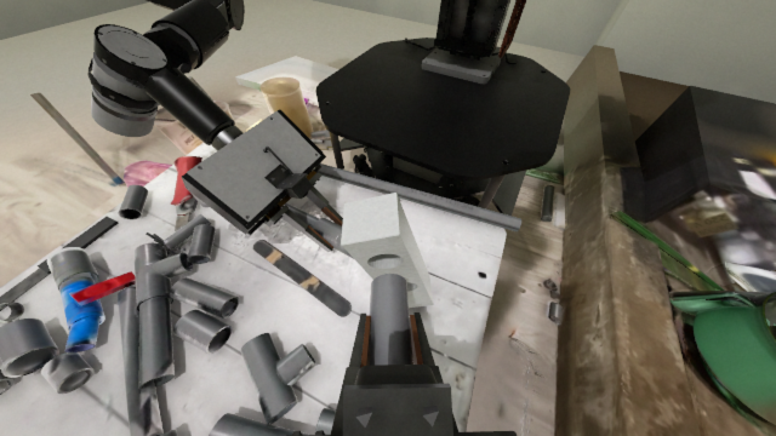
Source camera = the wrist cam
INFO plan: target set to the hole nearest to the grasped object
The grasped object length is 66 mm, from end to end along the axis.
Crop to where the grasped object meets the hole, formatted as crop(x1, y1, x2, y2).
crop(310, 190, 510, 390)
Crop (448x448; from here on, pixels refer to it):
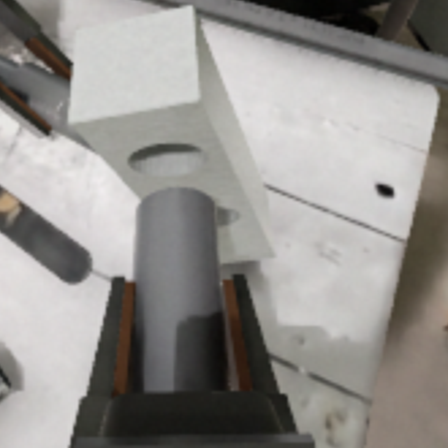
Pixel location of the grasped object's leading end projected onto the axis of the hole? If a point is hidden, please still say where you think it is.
(169,207)
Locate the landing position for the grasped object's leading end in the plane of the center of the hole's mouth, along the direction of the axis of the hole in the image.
(174,164)
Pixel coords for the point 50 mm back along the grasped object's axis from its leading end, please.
(180,361)
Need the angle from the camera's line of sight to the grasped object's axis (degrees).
54°
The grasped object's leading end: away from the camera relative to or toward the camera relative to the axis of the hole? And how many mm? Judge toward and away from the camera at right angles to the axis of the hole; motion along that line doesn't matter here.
Can't tell exactly from this view: probably between 4.0 mm toward and 6.0 mm away. A closer look or another angle would help.
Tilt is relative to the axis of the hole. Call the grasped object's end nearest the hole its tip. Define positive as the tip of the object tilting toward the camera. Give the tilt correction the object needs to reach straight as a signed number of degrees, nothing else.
15
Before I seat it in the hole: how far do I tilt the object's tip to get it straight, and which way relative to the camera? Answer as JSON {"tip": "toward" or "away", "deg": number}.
{"tip": "toward", "deg": 15}
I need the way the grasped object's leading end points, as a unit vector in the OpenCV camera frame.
[-0.02, -0.63, 0.78]
